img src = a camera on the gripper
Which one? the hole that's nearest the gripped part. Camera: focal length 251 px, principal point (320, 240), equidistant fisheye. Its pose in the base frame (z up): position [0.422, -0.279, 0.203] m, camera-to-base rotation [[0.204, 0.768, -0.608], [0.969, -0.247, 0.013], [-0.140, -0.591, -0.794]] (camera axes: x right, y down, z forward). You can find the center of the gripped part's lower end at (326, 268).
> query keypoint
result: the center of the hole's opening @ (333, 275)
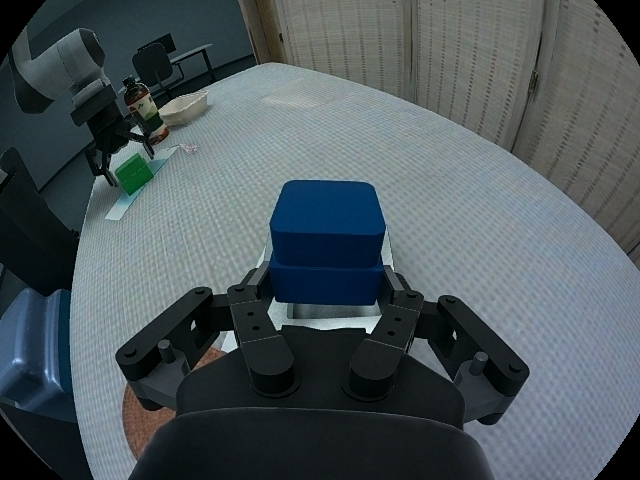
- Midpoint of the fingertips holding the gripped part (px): (326, 278)
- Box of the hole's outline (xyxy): [286, 236, 382, 319]
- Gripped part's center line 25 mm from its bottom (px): (327, 241)
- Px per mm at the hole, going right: 1.3
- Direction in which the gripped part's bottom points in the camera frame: [-0.01, 0.78, 0.62]
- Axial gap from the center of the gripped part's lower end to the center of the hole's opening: 13.7 mm
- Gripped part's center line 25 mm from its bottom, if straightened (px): (321, 249)
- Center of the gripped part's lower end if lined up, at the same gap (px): (331, 266)
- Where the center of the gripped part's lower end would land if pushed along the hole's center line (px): (328, 277)
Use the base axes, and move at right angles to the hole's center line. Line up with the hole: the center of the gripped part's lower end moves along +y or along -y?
+y
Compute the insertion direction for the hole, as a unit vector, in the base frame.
[0.00, 0.00, -1.00]
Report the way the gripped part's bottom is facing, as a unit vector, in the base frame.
[0.22, -0.19, -0.96]
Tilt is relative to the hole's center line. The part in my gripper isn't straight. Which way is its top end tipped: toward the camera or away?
Away from the camera.
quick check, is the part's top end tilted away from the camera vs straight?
yes
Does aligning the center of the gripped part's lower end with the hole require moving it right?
Yes
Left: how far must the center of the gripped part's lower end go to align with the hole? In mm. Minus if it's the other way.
-4.0
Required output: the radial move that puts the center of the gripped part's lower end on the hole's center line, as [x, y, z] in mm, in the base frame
[-0.7, 4.1, 0.0]
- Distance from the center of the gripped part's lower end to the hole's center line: 4.1 mm
